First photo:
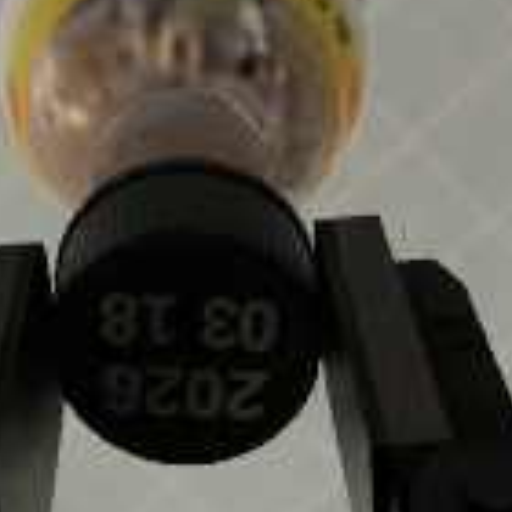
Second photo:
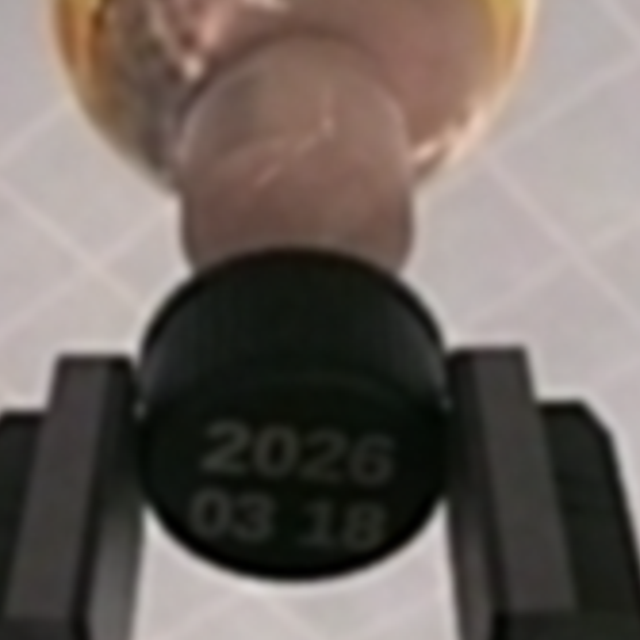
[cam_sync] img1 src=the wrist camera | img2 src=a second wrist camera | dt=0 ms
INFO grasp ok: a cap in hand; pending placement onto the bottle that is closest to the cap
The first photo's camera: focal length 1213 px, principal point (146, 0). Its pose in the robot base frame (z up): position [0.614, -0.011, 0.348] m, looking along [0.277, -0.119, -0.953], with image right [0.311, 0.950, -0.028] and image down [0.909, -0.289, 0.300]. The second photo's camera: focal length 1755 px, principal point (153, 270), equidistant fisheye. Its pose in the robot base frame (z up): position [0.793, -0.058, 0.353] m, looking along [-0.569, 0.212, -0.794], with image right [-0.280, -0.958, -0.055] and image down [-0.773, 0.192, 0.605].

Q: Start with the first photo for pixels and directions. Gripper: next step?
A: Shift the cap 3.2 mm away from the camera. Then guide it straight on.
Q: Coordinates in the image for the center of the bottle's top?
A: (182, 223)
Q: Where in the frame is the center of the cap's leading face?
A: (185, 273)
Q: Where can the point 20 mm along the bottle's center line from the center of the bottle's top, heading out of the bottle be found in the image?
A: (182, 304)
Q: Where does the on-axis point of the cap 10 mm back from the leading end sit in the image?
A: (186, 321)
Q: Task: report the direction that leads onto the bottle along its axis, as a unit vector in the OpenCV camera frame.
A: [0.03, -0.30, 0.95]
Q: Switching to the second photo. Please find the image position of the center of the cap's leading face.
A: (292, 369)
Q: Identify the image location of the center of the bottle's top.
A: (297, 233)
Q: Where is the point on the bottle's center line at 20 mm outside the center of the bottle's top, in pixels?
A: (299, 354)
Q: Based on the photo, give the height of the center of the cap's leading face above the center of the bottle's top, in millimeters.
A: 18.5
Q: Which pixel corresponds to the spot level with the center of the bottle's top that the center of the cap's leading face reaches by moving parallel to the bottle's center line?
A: (291, 257)
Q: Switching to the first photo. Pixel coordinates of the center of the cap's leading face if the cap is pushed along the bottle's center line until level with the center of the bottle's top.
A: (185, 201)
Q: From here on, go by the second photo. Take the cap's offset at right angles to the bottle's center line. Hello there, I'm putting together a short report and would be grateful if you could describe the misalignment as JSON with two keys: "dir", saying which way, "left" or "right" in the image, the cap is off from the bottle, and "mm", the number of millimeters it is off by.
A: {"dir": "left", "mm": 0.7}
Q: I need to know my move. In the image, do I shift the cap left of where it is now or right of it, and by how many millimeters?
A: Right of it, 0.7 mm
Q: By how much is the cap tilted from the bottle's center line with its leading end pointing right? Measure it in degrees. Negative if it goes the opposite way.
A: 0
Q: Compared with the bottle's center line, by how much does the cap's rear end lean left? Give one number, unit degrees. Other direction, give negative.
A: 0
